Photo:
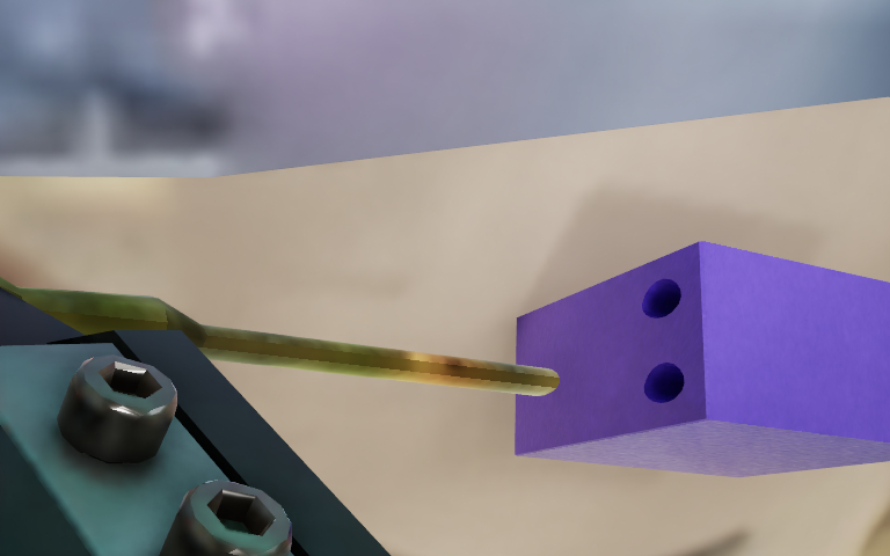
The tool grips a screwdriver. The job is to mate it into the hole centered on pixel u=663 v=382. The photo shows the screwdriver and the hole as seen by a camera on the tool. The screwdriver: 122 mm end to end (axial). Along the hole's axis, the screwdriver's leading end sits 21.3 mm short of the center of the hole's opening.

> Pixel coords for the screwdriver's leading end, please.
(542, 382)

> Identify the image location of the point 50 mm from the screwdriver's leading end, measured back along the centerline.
(158, 333)

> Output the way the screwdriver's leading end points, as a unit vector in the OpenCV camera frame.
[0.78, 0.16, 0.61]

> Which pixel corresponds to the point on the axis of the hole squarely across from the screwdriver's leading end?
(529, 363)

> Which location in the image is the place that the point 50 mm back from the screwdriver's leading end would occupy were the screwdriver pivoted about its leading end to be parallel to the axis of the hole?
(128, 326)

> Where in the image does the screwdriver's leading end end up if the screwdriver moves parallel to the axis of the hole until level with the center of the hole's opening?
(679, 400)

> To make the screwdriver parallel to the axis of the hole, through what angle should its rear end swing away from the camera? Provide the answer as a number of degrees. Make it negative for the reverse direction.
13

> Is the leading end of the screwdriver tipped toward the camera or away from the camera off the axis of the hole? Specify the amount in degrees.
away, 13°

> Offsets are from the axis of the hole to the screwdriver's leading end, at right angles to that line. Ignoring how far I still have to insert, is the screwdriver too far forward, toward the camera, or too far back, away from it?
It's too far forward.

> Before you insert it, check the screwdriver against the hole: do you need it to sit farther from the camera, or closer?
Farther
